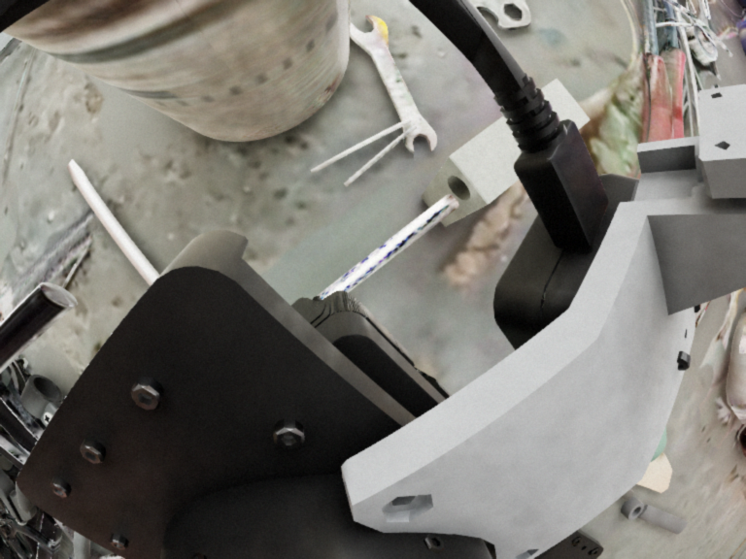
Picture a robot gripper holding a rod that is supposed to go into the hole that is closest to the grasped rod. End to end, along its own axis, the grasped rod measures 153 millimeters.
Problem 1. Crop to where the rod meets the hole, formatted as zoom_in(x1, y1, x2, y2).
zoom_in(370, 150, 530, 310)
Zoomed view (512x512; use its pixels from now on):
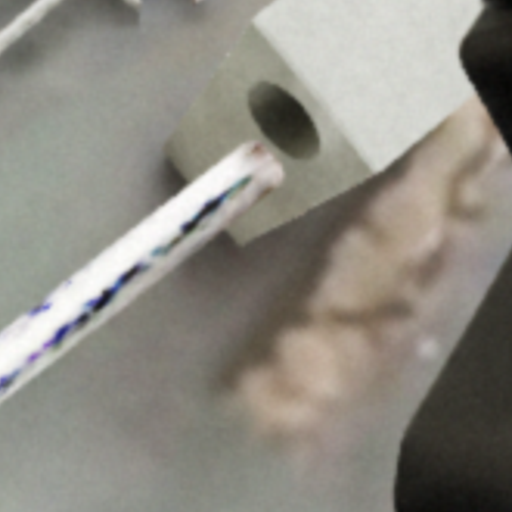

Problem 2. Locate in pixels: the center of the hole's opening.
[282, 121]

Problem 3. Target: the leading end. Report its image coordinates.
[267, 160]

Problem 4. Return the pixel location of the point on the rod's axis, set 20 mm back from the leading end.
[132, 264]

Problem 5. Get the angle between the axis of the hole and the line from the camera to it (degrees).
72 deg

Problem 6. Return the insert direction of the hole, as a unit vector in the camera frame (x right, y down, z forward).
[0.78, -0.63, -0.02]

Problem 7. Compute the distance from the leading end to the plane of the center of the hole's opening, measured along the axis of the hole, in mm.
4.7 mm

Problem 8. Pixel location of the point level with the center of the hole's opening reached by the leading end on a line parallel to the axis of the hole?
[296, 137]

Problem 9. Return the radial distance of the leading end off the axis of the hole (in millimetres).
2.4 mm
